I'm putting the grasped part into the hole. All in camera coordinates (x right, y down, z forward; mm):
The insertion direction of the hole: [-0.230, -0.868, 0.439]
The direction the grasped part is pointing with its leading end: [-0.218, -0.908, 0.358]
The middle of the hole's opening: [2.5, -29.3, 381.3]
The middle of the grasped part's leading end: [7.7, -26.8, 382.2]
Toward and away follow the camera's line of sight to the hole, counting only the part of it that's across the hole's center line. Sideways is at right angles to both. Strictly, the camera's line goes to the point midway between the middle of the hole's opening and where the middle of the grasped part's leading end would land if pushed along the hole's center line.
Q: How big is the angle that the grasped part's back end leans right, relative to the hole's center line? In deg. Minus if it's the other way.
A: -1.4
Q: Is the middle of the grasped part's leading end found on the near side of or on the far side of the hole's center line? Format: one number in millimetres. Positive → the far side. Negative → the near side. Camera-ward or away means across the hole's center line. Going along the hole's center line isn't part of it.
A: 3
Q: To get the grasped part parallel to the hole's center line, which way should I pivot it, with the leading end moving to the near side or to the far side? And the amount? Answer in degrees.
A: far side, 5.0°
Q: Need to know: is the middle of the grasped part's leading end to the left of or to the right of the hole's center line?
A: right
